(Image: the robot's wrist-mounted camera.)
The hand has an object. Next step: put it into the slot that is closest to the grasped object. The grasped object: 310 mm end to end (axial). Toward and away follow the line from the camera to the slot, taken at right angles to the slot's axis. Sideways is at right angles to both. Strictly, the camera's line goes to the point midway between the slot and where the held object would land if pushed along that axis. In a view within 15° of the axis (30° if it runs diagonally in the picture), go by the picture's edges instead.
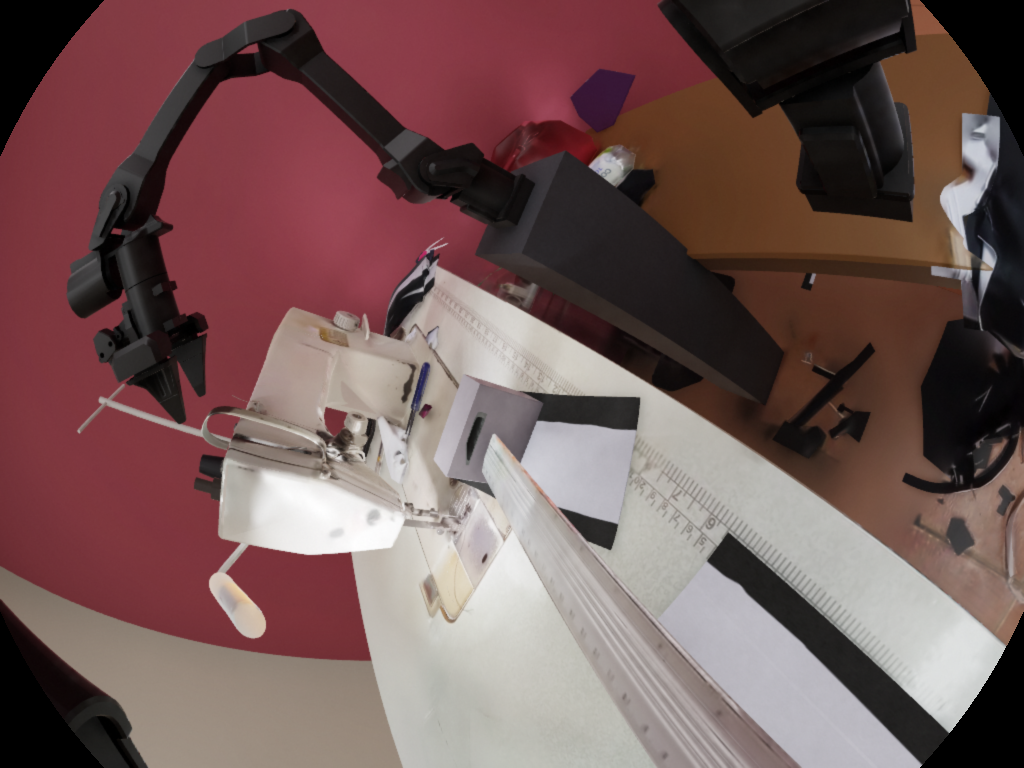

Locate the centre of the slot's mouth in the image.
(472, 438)

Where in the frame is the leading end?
(487, 452)

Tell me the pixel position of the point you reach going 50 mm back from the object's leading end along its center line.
(504, 478)

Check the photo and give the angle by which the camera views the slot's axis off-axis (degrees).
31.9°

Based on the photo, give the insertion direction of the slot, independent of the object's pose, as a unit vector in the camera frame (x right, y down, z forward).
[-0.47, -0.24, 0.85]

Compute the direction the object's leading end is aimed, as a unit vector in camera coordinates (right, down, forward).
[-0.25, -0.14, 0.96]

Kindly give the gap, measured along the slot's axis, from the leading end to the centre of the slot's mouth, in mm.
12.1 mm

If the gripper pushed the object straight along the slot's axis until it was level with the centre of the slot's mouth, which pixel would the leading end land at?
(480, 446)

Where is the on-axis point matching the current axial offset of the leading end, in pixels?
(479, 445)

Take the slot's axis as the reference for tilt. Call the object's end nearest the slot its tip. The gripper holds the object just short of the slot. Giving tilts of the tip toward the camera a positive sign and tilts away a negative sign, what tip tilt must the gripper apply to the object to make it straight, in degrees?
+14.2°

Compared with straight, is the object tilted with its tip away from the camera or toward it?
It's tilted with its tip away from the camera.

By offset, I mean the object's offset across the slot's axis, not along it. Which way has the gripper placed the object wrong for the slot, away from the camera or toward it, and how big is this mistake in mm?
Away from the camera, 9.3 mm.

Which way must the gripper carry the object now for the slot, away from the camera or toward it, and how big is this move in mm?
Toward the camera, 9.3 mm.
